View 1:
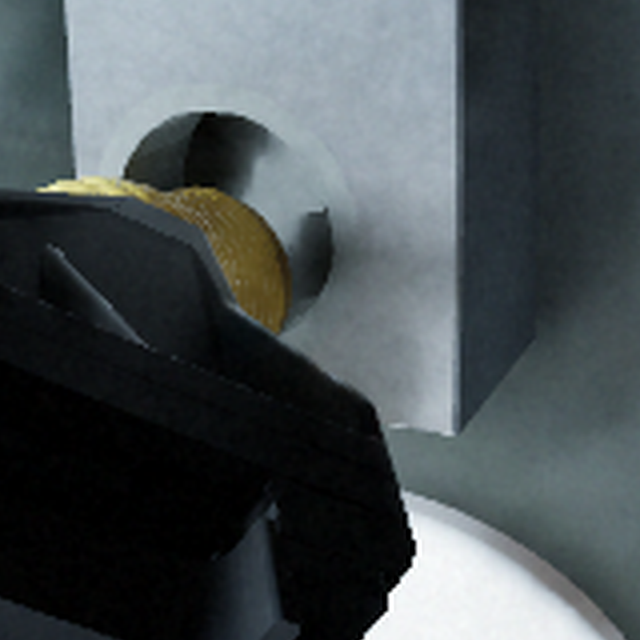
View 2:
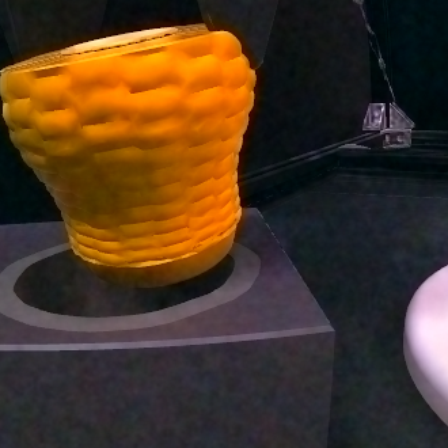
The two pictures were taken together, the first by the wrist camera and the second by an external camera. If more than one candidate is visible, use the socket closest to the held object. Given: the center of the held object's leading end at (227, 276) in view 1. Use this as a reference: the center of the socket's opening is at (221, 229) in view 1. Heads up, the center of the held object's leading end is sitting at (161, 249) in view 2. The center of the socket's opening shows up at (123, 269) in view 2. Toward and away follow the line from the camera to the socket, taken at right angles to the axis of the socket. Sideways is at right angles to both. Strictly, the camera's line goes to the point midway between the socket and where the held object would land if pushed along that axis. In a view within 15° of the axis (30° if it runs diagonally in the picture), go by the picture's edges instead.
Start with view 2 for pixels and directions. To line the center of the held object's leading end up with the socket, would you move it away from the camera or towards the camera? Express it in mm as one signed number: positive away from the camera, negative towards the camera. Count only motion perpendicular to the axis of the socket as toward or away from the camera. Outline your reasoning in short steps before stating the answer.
View 2: leading end at (161, 249), socket at (123, 269)
View 1: leading end at (227, 276), socket at (221, 229)
Let g be the gap along the axis, d the offset away from view 2's camera, and s the offset to the right in view 2
s ≈ 6.7 mm
In view 2 it looks 2.8 mm out along the axis: 0.94 g + 0.33 d - 0.01 s = 2.8
In view 1 it looks 2.9 mm out along the axis: 0.55 g - 0.74 d + 0.39 s = 2.9
Solving: g = 2.5 mm, d = 1.5 mm
Answer: -1.5
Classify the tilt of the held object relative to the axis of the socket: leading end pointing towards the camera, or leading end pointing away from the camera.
away
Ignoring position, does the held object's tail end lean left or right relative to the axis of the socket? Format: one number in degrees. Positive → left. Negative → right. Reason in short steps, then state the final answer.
Leading end at (161, 249)
30 mm back along its center line: (125, 75)
If it were straight, that would be at (146, 71)
The difference has a component of 21.4 px left
At about 6.36 px/mm, that's 21.4 / 6.36 = 3.4 mm
Its tail end leans asin(3.4 / 30) = 7° that way, so its leading end points right
Answer: 7
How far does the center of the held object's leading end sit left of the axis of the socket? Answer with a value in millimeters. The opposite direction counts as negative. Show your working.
Leading end at (161, 249), socket at (123, 269)
Gap along the axis ≈ 2.6 mm
Pushed straight in, it lands at (162, 263)
Its miss has a component of 39.3 px right
Scale that way ≈ 5.84 px/mm
Offset = 39.3 / 5.84 = 6.7 mm
Answer: -6.7
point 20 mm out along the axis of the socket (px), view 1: (155, 269)
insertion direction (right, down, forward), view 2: [0.07, 0.98, 0.19]
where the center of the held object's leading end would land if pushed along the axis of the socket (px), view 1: (235, 271)
